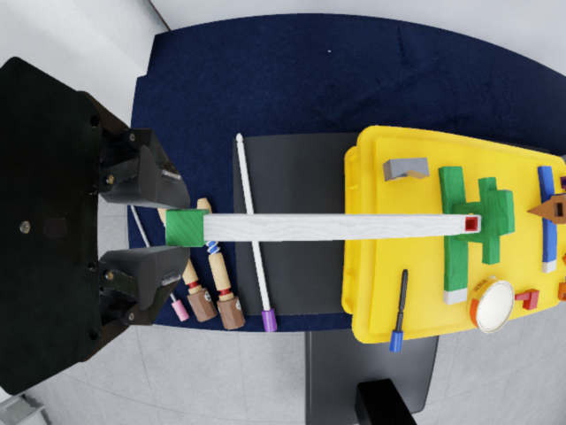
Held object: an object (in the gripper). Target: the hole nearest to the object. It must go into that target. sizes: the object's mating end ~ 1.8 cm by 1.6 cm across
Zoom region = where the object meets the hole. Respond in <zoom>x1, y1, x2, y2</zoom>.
<zoom>396, 100, 566, 270</zoom>
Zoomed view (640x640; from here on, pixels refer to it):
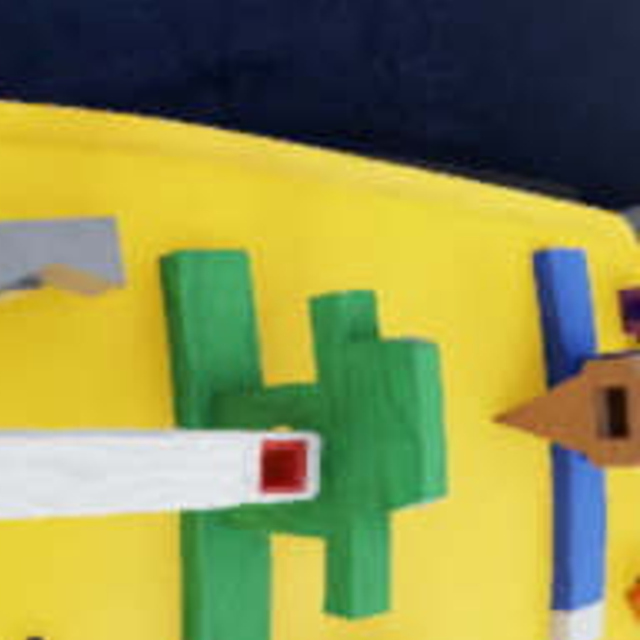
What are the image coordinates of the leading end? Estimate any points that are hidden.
x=303, y=463
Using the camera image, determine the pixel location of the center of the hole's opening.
x=610, y=413
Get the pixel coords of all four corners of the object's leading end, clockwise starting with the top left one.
x=287, y=433, x=322, y=435, x=319, y=494, x=285, y=489
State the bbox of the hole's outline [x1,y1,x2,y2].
[592, 385, 628, 439]
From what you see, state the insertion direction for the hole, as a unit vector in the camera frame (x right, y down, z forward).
[1.00, -0.09, -0.05]
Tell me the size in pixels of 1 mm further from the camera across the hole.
2.0
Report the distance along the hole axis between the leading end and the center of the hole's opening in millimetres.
Unclear from this far: probably 131 to 174 mm. A closer look would settle it.
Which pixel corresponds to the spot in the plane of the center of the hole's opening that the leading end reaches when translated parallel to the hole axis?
x=606, y=413
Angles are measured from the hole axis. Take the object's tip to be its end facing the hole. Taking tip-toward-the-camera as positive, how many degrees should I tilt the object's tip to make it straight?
10.1 degrees
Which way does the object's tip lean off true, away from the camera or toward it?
Away
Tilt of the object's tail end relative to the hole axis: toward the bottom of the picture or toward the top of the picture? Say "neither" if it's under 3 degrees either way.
up
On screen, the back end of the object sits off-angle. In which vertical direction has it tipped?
Up
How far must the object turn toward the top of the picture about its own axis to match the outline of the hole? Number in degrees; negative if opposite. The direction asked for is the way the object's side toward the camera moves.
4.4
